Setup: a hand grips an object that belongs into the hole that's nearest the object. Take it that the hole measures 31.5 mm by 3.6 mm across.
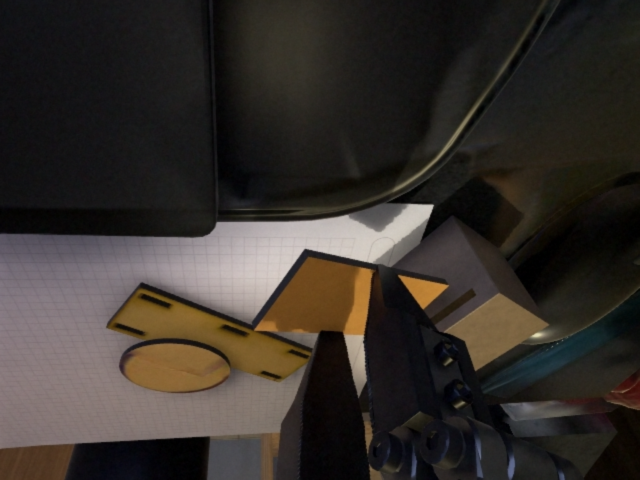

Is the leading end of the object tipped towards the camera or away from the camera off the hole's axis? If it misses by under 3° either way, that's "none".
Away
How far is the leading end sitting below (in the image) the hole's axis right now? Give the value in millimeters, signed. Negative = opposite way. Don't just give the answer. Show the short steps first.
Leading end at [419, 309], hole at [441, 315]
Gap along the axis ≈ 12.1 mm
Pushed straight in, it lands at [439, 319]
Its miss has a component of 4.3 px down in the image
Scale that way ≈ 2.62 px/mm
Offset = 4.3 / 2.62 = 1.6 mm
So: 1.6
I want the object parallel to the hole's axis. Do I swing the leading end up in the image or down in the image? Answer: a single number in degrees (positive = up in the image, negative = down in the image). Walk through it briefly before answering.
Leading end at [419, 309]
50 mm back along its center line: [311, 295]
If it were straight, that would be at [315, 256]
The difference has a component of 36.1 px down in the image
At about 3.31 px/mm, that's 36.1 / 3.31 = 10.9 mm
Its tail end leans asin(10.9 / 50) = 13° that way, so its leading end points up in the image
So: -13
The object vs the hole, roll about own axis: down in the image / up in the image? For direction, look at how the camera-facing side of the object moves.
Up
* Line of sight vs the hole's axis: 41°
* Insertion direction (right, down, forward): [0.76, 0.41, 0.51]
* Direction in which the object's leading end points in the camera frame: [0.78, 0.18, 0.60]
